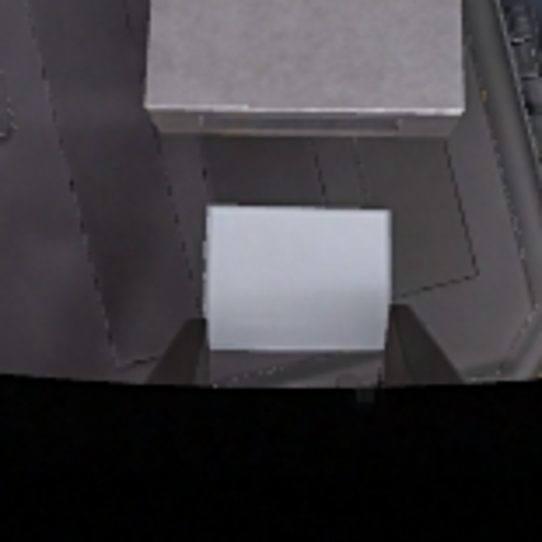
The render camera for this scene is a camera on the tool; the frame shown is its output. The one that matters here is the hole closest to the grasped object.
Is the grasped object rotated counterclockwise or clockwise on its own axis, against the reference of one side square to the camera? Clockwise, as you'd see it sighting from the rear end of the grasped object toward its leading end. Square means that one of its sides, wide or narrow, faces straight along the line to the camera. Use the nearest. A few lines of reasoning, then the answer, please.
Across its leading end, its midline runs from (207, 206) to (388, 211)
Square to the camera, that would run from (207, 208) to (389, 209)
So it's rolled about 7° clockwise
=> clockwise
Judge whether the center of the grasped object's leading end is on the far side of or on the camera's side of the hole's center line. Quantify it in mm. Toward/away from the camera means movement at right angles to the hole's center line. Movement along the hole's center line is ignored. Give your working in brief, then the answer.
Leading end at (299, 209), hole at (300, 124)
Gap along the axis ≈ 14.7 mm
Pushed straight in, it lands at (300, 115)
Its miss has a component of 8.0 px towards the camera
Scale that way ≈ 1.79 px/mm
Offset = 8.0 / 1.79 = 4.5 mm
=> 4.5 mm to the camera's side
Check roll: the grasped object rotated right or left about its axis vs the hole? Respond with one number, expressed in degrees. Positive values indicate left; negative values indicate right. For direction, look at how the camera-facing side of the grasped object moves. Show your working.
Across its leading end, its midline runs from (207, 206) to (388, 211)
Matched to the hole, that would run from (207, 209) to (389, 209)
So it's rolled about 8° right
=> -8
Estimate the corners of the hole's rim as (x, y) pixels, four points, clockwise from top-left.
(198, 116), (401, 119), (397, 131), (203, 128)
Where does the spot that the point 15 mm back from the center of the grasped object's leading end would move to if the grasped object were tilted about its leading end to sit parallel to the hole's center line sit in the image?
(297, 309)
